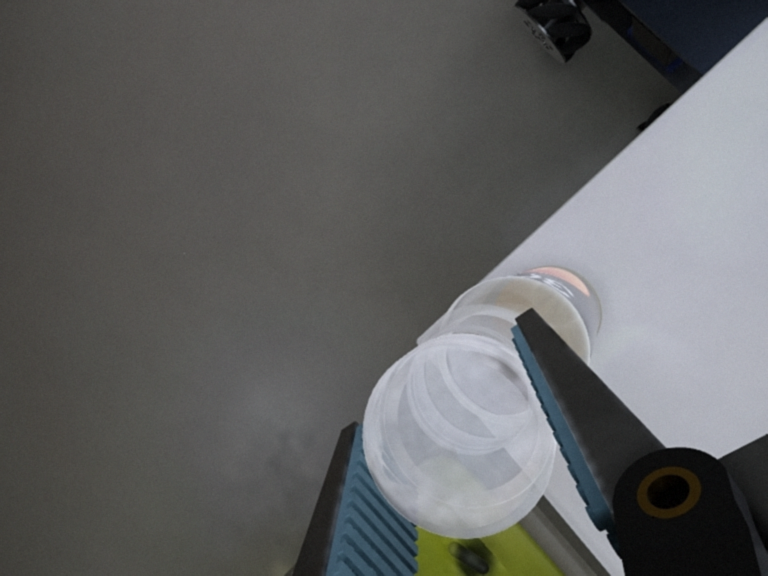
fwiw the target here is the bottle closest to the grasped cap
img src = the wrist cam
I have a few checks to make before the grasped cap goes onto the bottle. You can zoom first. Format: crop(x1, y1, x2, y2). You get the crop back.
crop(270, 260, 570, 560)
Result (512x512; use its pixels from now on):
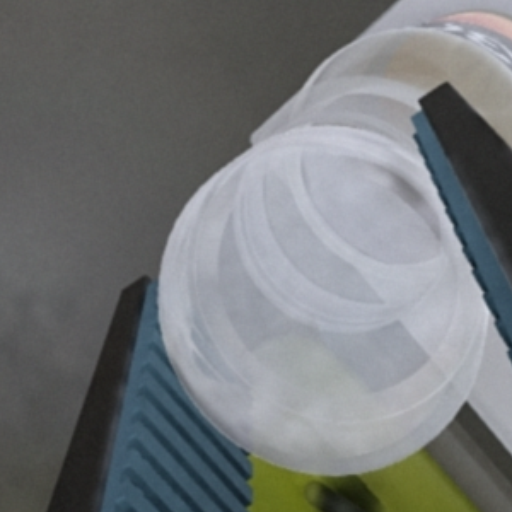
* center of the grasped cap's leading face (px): [333, 274]
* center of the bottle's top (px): [337, 223]
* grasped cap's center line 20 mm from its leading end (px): [311, 309]
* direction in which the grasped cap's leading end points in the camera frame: [0.29, 0.04, 0.96]
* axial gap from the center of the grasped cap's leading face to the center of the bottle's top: 10 mm
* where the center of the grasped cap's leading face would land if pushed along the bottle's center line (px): [351, 253]

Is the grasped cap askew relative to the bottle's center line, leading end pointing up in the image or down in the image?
down

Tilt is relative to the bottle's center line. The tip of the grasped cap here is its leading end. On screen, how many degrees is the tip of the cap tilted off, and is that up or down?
7°, down

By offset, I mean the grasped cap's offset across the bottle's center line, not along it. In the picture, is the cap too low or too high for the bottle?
It's too low in the picture.

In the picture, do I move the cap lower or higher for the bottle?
Move it higher in the picture.

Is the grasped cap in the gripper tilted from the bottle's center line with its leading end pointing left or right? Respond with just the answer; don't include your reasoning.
left

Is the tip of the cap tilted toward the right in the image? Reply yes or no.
no
